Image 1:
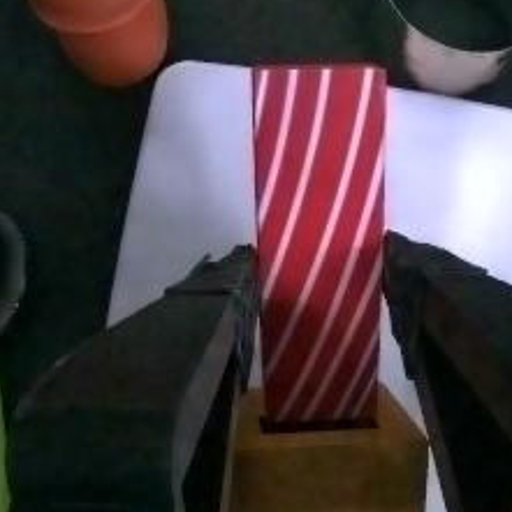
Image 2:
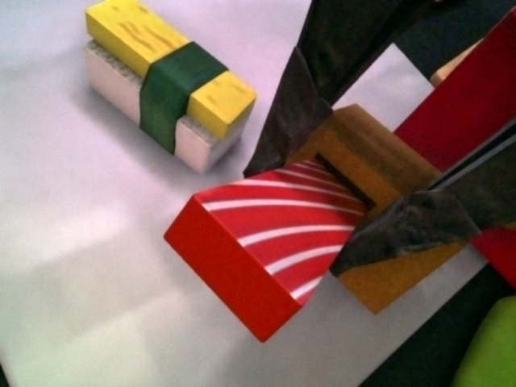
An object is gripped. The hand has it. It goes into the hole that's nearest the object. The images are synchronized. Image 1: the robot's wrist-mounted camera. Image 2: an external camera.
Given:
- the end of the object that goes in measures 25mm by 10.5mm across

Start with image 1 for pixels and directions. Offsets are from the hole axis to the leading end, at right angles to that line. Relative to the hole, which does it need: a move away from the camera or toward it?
toward
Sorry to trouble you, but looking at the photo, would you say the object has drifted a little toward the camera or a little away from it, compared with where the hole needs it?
away
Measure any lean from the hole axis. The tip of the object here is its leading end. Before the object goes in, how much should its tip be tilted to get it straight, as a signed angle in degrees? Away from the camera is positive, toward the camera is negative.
-13°
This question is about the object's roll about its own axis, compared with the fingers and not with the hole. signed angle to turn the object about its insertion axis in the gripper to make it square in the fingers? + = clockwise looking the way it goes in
+4°
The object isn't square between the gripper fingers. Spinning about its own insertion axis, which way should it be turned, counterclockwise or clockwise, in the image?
clockwise
